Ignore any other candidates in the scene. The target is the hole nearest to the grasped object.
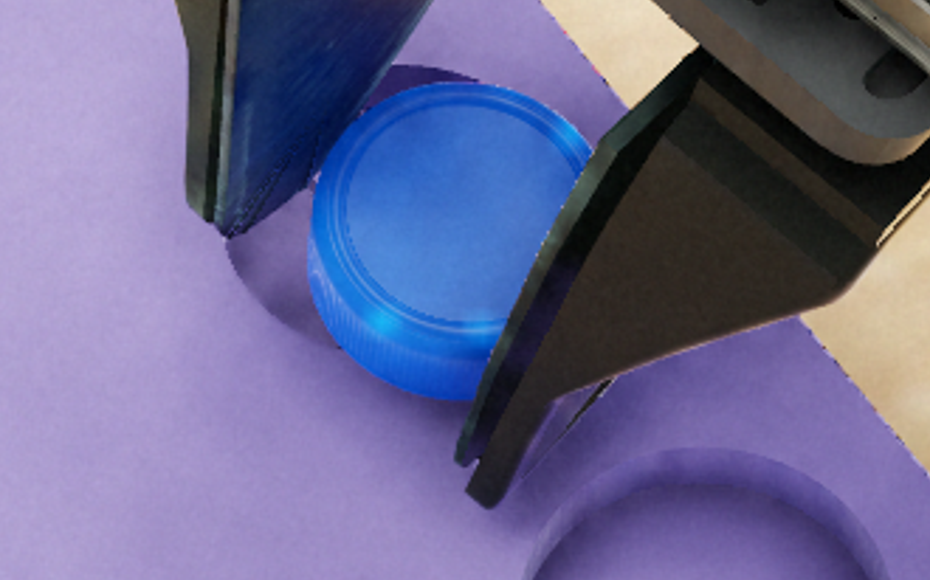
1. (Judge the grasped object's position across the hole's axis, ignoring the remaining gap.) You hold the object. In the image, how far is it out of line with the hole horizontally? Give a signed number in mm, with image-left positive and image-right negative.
-6 mm

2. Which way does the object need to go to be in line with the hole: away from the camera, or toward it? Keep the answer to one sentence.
It needs to go away from the camera.

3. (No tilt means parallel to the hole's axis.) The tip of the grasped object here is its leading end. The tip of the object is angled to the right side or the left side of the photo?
It is angled to the left side.

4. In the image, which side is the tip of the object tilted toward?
Left

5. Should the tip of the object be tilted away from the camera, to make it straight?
No

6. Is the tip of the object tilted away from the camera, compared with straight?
Yes

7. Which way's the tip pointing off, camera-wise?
Away from the camera.
